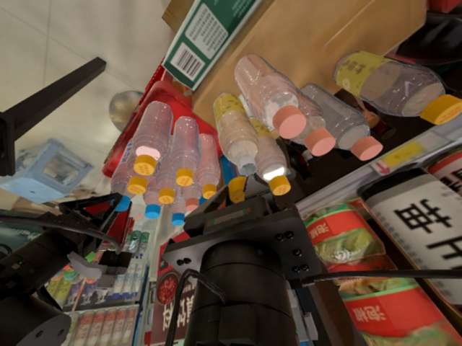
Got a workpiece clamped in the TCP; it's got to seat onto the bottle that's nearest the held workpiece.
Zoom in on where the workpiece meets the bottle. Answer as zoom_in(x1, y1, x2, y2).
zoom_in(200, 130, 300, 230)
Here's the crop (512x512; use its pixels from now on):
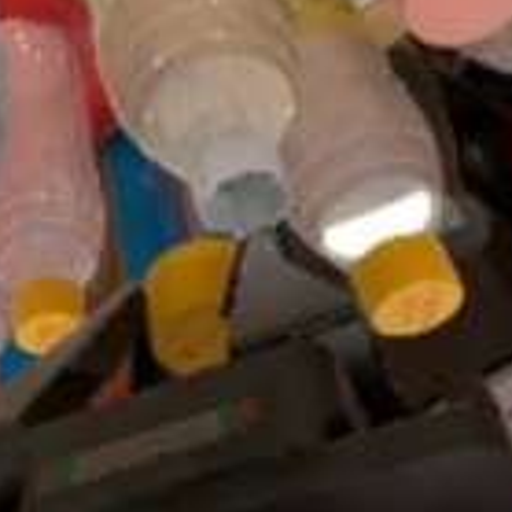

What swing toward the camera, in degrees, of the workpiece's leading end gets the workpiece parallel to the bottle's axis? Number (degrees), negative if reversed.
+4

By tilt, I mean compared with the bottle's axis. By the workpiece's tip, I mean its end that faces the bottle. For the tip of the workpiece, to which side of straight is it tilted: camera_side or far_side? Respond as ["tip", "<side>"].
["tip", "far_side"]

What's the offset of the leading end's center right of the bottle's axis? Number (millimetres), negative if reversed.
-14

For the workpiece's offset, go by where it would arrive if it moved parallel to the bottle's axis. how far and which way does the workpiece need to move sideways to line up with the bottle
14 mm right

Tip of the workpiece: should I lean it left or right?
Left.
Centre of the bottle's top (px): [245, 205]
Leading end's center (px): [208, 282]
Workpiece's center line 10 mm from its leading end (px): [212, 314]
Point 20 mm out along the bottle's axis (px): [264, 264]
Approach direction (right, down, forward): [-0.16, -0.73, 0.66]
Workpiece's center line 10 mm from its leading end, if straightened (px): [216, 315]
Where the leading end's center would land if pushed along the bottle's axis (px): [192, 223]
